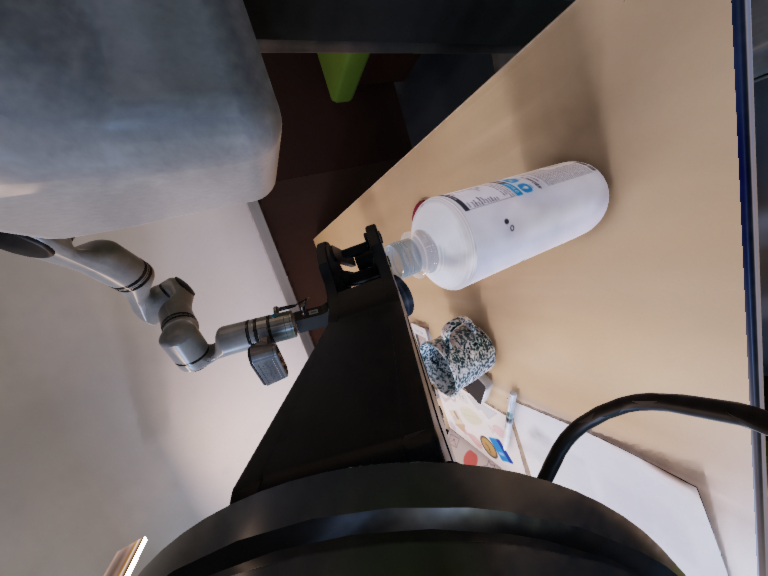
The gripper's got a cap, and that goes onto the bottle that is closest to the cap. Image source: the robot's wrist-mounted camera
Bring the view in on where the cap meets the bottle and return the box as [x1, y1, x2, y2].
[330, 240, 480, 390]
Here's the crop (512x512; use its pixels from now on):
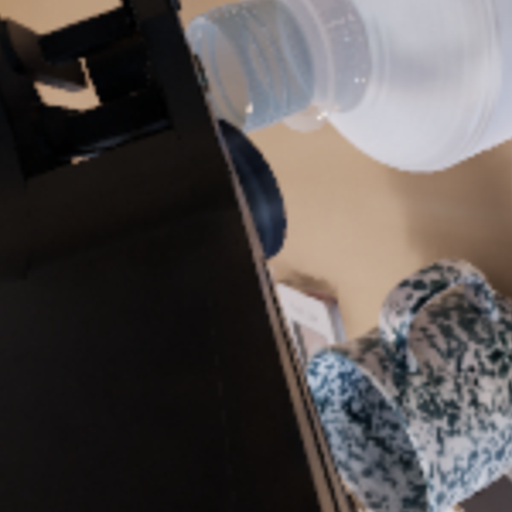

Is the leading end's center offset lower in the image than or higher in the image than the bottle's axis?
Lower

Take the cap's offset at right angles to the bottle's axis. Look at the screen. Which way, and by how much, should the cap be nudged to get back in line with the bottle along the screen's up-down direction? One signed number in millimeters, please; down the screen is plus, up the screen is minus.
-21 mm

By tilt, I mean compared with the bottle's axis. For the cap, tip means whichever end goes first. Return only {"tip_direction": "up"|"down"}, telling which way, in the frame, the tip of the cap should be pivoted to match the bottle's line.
{"tip_direction": "down"}

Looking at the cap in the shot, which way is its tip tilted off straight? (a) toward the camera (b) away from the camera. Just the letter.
b

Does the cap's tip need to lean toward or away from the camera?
It needs to lean toward the camera.
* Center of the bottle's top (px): [214, 77]
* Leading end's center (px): [231, 188]
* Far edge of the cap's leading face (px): [194, 199]
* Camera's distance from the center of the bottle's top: 17.2 cm
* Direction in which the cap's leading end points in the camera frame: [0.77, -0.40, 0.49]
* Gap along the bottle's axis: 4 mm
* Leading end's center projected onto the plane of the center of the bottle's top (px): [250, 180]
